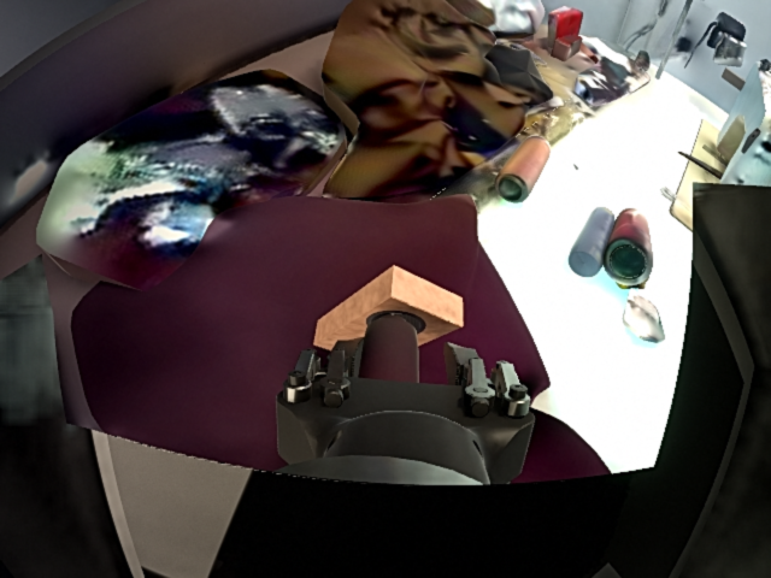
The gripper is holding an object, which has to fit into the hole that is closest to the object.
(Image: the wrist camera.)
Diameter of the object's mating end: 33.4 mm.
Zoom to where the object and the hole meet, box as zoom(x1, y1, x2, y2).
zoom(310, 240, 490, 420)
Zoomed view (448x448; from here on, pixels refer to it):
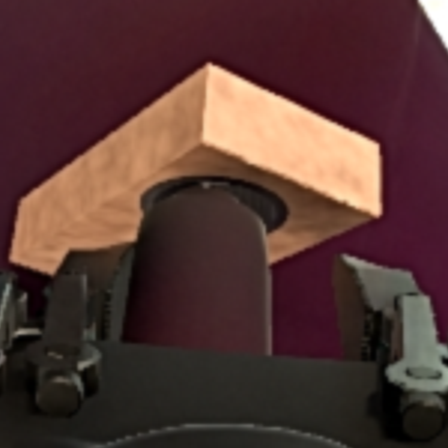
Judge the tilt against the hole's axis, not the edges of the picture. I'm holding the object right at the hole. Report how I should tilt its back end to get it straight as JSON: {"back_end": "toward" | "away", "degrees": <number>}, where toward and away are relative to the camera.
{"back_end": "away", "degrees": 13}
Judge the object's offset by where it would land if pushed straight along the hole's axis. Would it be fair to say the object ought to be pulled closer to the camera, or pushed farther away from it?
pushed
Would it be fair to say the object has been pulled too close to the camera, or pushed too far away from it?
pulled
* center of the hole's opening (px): (213, 210)
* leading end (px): (205, 206)
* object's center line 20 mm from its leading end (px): (199, 269)
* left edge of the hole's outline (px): (151, 205)
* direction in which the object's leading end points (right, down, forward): [0.08, -0.72, 0.69]
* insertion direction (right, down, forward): [0.08, -0.85, 0.51]
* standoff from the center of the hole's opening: 6.6 mm
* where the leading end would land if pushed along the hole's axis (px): (207, 183)
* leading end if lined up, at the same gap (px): (212, 232)
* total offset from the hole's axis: 16.1 mm
